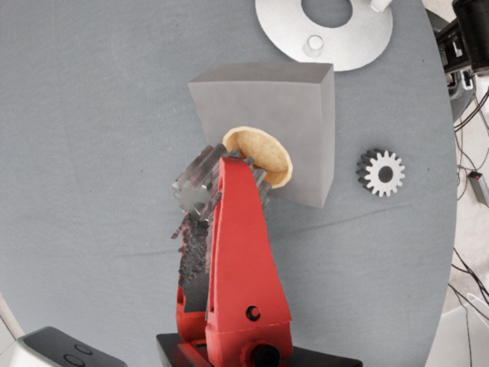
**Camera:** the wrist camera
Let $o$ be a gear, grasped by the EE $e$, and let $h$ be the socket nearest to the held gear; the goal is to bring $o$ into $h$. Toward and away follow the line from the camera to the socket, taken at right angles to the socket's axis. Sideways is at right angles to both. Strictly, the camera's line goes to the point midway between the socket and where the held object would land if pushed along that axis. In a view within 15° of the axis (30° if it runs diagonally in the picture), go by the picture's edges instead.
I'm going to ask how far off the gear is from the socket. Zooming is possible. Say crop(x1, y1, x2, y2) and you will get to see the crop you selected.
crop(150, 20, 350, 220)
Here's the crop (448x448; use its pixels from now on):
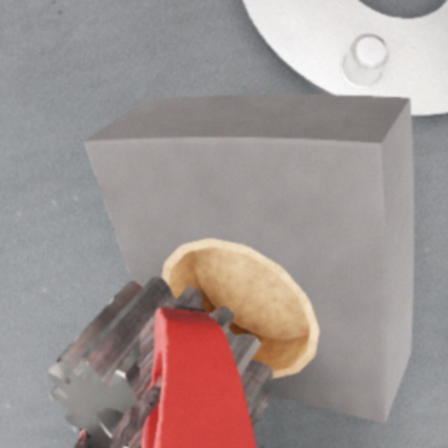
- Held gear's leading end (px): (190, 350)
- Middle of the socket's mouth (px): (236, 314)
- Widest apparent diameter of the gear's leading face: 184 px
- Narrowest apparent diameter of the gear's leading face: 102 px
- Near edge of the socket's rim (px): (270, 268)
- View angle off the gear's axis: 57.0°
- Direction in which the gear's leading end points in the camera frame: [0.49, -0.68, 0.54]
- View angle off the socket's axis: 49.4°
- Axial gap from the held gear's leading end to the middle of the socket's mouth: 29 mm
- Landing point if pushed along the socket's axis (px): (245, 277)
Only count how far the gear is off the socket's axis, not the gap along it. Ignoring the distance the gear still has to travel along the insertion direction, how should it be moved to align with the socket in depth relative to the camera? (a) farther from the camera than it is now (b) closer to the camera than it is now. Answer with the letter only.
a
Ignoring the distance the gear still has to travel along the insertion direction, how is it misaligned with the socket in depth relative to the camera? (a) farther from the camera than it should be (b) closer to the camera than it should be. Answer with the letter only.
b
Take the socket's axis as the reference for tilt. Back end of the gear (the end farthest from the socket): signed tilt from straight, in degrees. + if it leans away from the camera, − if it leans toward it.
1.9°
